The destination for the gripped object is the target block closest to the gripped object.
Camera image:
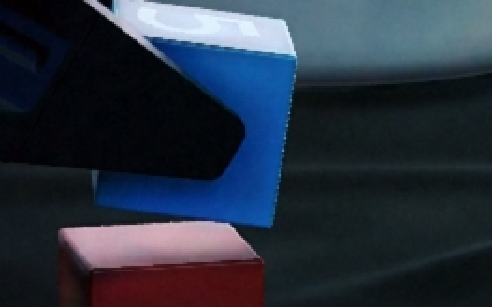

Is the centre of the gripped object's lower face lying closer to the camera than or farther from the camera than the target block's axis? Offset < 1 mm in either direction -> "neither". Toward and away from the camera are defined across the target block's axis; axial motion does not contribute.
Closer

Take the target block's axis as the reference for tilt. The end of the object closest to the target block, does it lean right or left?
It leans left.

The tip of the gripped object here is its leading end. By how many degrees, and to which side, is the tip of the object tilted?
8° to the left

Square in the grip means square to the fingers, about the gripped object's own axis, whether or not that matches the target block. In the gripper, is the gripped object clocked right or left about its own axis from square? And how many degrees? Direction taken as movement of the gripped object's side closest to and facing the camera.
Left, 2 degrees

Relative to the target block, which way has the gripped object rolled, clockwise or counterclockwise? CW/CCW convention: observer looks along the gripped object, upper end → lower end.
Clockwise

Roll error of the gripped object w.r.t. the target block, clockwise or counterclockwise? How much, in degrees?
Clockwise, 9 degrees

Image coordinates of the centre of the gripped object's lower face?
(179, 196)

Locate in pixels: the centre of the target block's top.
(159, 242)

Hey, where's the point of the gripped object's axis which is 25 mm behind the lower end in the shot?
(199, 53)

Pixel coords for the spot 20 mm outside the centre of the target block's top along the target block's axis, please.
(159, 128)

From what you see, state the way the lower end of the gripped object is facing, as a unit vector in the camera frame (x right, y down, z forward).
[-0.16, 0.95, 0.25]

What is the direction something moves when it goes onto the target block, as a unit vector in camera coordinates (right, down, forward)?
[-0.02, 0.97, 0.26]

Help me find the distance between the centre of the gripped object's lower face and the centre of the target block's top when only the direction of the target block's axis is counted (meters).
0.009 m

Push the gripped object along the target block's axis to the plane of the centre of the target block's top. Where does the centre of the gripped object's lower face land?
(179, 247)

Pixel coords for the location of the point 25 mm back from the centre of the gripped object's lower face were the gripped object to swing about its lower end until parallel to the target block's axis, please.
(179, 52)

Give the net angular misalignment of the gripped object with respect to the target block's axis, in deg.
8 degrees

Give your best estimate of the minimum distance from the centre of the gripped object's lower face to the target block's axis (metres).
0.005 m
